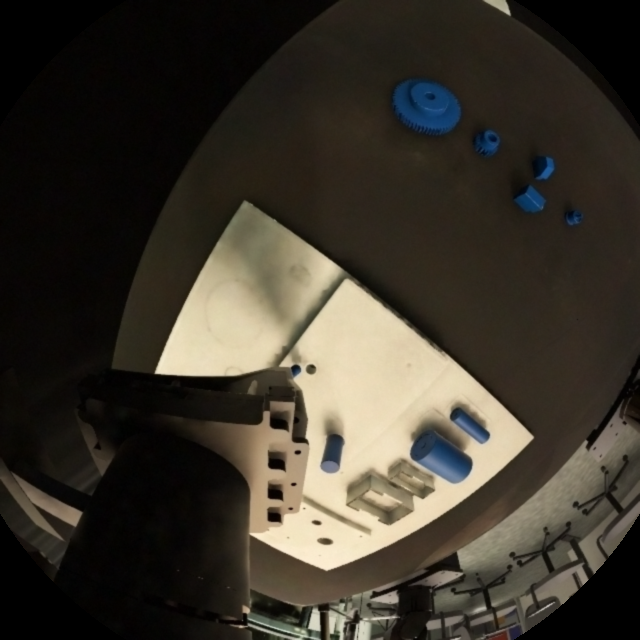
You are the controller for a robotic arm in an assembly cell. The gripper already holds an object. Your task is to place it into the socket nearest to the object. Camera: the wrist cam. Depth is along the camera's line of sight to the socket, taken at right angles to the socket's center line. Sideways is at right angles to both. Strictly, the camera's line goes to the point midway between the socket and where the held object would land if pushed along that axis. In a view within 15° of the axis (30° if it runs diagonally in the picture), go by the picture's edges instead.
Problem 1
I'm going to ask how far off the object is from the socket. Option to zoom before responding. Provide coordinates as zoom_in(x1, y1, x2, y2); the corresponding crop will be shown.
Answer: zoom_in(260, 320, 360, 420)
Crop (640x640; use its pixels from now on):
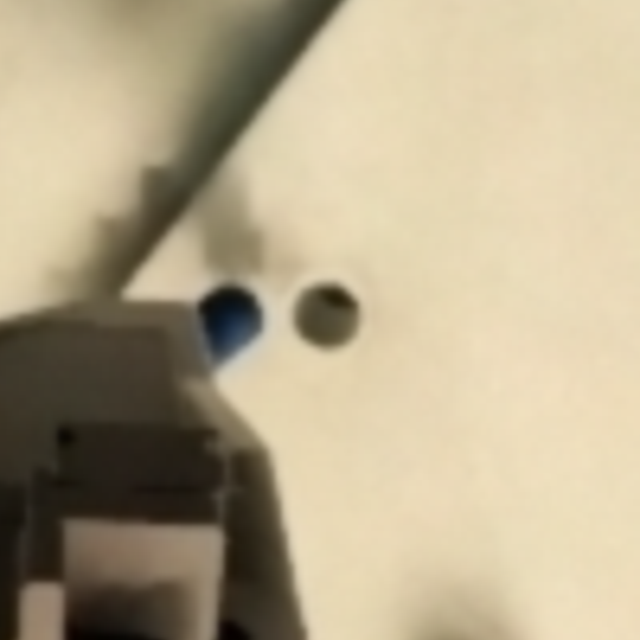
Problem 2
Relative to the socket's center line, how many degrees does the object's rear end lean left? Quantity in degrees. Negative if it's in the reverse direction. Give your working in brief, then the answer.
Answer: Leading end at (234, 313)
10 mm back along its center line: (201, 341)
If it were straight, that would be at (213, 343)
The difference has a component of 12.5 px left
At about 8.51 px/mm, that's 12.5 / 8.51 = 1.5 mm
Its rear end leans asin(1.5 / 10) = 9° that way, so its leading end points right
=> 9
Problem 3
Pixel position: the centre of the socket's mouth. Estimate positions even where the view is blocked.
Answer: (326, 316)
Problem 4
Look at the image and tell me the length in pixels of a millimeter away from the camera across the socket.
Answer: 7.2
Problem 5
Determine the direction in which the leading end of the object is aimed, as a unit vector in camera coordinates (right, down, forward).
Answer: [0.32, -0.17, 0.93]
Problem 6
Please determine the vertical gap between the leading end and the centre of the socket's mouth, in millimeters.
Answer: 6.7
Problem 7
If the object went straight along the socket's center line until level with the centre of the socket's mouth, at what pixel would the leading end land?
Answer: (247, 294)
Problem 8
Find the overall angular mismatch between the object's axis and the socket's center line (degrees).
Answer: 9
